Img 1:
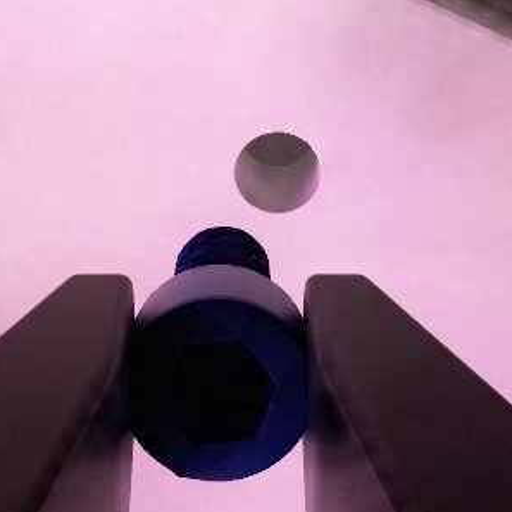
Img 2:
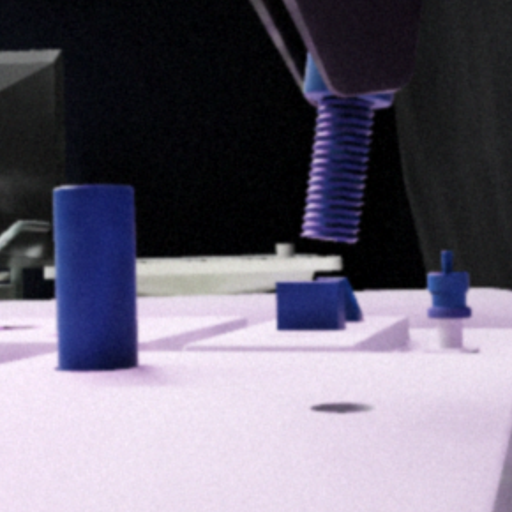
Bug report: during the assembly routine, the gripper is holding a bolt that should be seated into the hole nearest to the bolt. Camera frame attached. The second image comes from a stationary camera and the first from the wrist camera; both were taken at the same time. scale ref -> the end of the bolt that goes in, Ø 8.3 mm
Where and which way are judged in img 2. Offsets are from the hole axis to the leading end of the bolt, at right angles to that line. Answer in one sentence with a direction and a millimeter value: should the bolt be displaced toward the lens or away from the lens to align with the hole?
It should be displaced 5 mm toward the lens.
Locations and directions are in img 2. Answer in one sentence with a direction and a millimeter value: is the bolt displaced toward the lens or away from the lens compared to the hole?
It is displaced 5 mm away from the lens.
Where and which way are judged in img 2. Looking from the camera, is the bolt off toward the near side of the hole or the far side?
Far side
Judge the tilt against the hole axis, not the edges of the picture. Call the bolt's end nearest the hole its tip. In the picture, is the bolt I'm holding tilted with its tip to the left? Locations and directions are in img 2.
Yes
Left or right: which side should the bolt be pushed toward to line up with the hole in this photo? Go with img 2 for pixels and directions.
right
